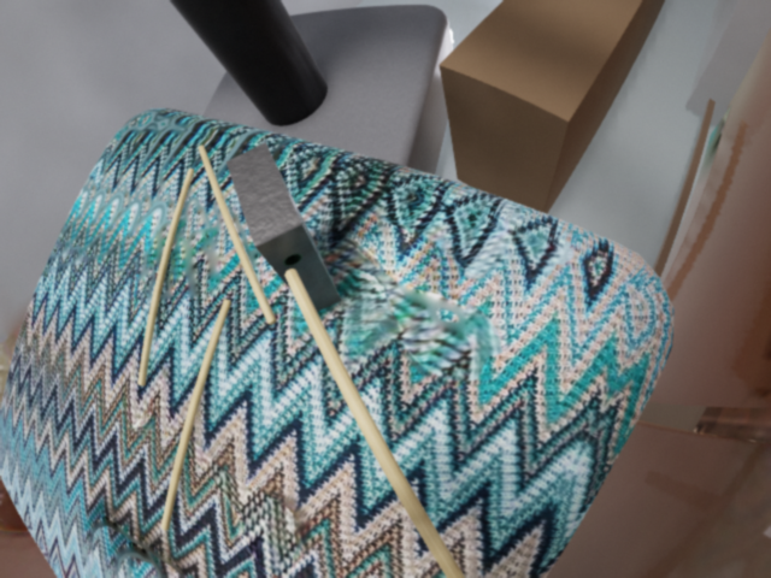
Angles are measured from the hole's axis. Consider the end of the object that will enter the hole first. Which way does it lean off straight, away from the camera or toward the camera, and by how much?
Toward the camera, 2°
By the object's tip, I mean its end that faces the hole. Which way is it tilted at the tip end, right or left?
left
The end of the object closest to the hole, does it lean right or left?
It leans left.
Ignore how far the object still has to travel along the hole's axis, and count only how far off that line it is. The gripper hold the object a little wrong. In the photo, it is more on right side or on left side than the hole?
Left side
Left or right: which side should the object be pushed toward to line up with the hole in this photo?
right
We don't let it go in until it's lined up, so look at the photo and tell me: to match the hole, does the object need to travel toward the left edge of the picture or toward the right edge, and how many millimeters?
Toward the right edge, 3.4 mm
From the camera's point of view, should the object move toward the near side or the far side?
Toward the far side.
